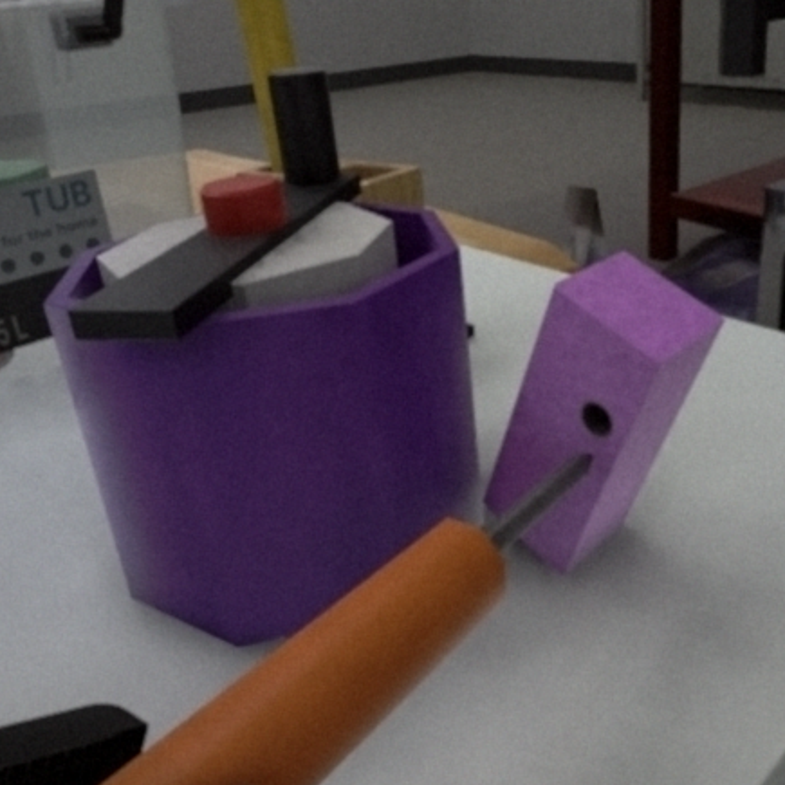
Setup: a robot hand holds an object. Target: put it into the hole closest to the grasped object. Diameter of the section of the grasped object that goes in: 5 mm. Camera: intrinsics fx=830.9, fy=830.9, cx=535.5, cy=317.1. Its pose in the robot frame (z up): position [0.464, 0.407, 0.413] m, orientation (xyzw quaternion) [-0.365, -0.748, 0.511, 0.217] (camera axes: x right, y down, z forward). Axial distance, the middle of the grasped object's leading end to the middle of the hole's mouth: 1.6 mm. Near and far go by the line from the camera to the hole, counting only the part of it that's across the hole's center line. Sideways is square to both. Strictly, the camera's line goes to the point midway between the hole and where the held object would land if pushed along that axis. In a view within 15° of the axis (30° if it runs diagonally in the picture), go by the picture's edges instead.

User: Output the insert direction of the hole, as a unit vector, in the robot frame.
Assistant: [-1.00, 0.00, 0.00]

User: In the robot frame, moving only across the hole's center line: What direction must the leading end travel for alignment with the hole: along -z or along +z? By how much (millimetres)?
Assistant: 8.3 mm +z

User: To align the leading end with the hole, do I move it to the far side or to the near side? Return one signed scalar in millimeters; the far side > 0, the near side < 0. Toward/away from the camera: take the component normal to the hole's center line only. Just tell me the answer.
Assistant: -6.4

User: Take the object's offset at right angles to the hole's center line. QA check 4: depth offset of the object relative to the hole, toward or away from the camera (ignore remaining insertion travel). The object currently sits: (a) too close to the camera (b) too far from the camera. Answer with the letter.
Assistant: b

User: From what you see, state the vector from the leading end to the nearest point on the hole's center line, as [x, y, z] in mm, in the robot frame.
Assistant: [0.0, 0.7, 8.3]

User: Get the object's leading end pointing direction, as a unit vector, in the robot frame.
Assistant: [-0.98, -0.17, -0.10]

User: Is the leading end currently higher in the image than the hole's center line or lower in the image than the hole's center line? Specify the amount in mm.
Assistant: 5.4 mm lower

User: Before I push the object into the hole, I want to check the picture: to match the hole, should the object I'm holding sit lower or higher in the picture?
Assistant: higher

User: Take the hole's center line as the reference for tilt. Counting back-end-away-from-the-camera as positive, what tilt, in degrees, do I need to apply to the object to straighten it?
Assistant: 11.0 degrees

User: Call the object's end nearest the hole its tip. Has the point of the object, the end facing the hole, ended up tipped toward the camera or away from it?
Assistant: Away from it

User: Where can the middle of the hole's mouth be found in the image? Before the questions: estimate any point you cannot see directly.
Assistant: [596, 419]

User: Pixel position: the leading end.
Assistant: [590, 456]

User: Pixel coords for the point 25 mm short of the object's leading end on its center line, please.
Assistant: [529, 508]

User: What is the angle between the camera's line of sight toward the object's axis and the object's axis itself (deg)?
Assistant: 36.8

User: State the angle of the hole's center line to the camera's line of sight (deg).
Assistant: 45.9

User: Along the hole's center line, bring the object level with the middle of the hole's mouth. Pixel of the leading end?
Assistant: [594, 452]

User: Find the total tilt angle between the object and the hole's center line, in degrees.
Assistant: 11.3
